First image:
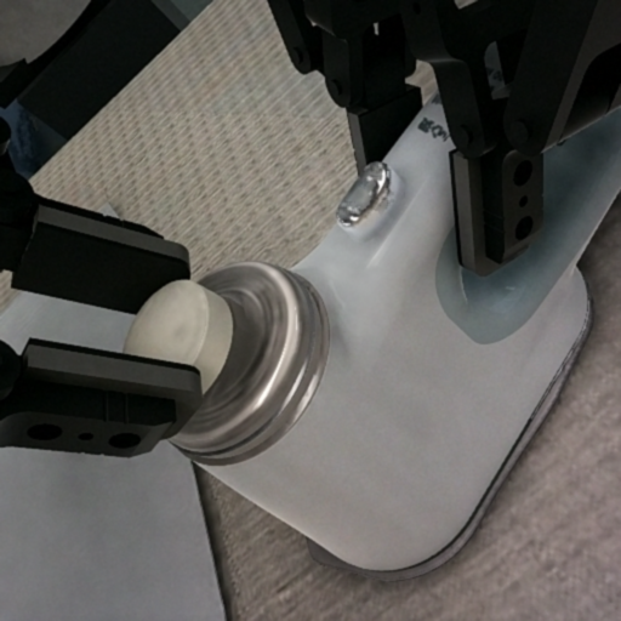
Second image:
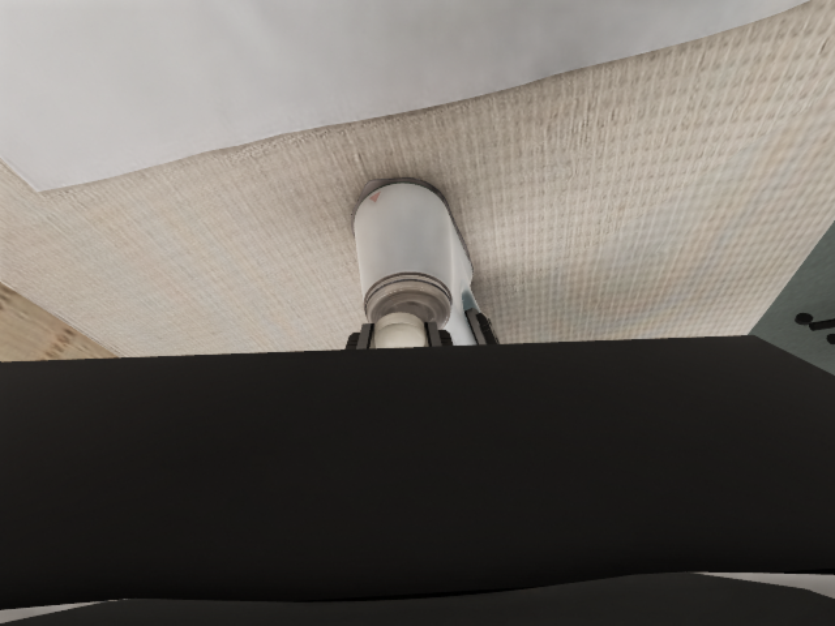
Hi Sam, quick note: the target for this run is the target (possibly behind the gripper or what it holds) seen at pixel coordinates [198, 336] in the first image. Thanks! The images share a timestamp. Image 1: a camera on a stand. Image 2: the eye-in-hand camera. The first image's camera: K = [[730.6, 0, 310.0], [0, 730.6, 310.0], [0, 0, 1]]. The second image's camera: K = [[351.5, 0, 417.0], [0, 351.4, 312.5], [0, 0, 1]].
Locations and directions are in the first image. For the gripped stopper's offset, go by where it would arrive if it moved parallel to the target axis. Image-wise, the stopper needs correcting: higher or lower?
Higher

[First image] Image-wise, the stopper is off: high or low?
Low

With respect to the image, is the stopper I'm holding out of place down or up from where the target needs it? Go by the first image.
down

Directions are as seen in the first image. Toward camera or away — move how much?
4.3 mm away from the camera.

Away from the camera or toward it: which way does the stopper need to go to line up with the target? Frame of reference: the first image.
away

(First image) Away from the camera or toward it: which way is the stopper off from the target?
toward

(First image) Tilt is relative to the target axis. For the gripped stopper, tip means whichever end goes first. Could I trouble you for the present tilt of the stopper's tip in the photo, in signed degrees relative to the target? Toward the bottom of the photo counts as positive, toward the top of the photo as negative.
-4°

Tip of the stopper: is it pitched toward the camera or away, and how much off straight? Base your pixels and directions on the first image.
Toward, 3°
